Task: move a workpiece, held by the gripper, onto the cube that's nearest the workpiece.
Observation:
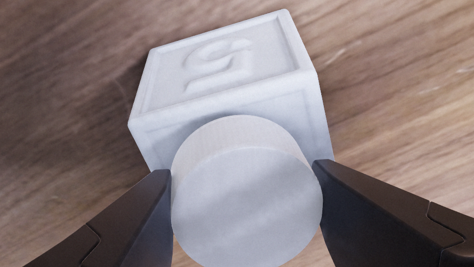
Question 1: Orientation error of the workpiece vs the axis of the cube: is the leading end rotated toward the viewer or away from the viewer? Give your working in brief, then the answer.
If it were straight, the workpiece would be seen about 40° from end-on
It's seen about 31° from end-on
Its tail end leans 40 - 31 = 9° toward the viewer, so its leading end points away from the viewer
So: Away
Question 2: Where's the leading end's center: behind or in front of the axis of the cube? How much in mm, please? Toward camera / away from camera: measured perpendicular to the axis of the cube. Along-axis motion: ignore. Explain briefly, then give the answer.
Leading end at (237, 177), cube at (243, 172)
Gap along the axis ≈ 8.5 mm
Pushed straight on, it lands at (236, 158)
Its miss has a component of 15.0 px toward the viewer
Scale that way ≈ 2.7 px/mm
Offset = 15.0 / 2.7 = 5.6 mm
So: In front, 5.6 mm
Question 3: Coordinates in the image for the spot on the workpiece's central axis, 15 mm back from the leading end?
(246, 208)
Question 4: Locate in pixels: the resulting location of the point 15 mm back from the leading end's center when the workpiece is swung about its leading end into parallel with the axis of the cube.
(241, 216)
